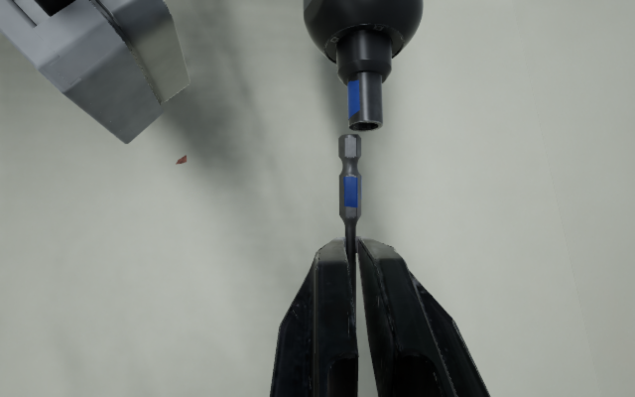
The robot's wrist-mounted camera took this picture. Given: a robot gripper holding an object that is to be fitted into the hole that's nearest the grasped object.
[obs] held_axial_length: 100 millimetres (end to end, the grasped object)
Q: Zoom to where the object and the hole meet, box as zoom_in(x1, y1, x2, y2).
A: zoom_in(260, 90, 390, 220)
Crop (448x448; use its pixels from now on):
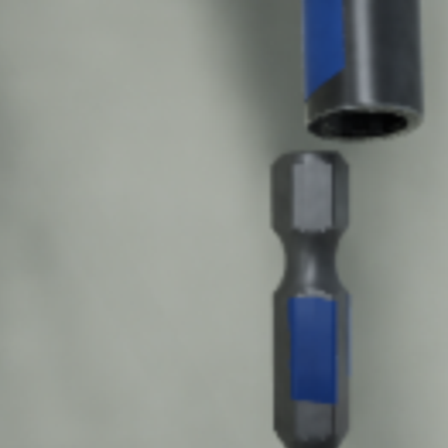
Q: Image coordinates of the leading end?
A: [309, 152]
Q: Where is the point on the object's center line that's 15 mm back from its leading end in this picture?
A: [310, 318]
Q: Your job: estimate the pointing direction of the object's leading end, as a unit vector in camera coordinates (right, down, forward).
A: [-0.02, -0.99, -0.14]
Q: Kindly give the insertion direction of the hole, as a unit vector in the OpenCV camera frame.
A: [-0.02, -1.00, 0.09]
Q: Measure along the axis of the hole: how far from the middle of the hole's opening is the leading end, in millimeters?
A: 1.2 mm
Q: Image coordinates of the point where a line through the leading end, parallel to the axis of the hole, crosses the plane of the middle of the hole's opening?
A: [309, 139]
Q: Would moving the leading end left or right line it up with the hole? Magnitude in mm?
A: 4.9 mm right
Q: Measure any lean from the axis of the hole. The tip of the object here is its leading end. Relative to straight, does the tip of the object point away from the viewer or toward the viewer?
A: toward
